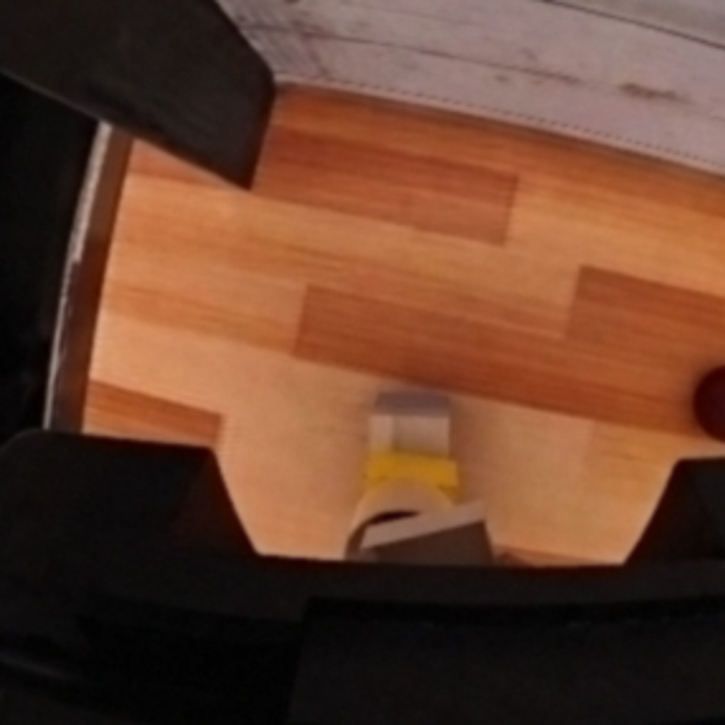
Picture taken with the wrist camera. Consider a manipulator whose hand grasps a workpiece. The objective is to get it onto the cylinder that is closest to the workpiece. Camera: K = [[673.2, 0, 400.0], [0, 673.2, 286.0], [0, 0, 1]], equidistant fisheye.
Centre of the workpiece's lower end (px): (438, 564)
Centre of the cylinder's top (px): (401, 563)
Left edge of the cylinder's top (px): (342, 559)
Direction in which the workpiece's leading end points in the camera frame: [0.06, -0.01, 1.00]
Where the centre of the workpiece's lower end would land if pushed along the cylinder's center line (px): (438, 559)
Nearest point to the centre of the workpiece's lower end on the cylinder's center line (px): (400, 568)
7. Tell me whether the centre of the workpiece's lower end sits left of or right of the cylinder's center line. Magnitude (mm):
Right, 9.4 mm
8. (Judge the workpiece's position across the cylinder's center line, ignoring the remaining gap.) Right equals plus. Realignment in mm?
-9.4 mm
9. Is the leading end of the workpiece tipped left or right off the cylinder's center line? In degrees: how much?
Right, 0.7°
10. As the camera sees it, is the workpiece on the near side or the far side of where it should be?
the near side
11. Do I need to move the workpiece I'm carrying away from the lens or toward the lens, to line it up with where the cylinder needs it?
I need to move it away from the lens.
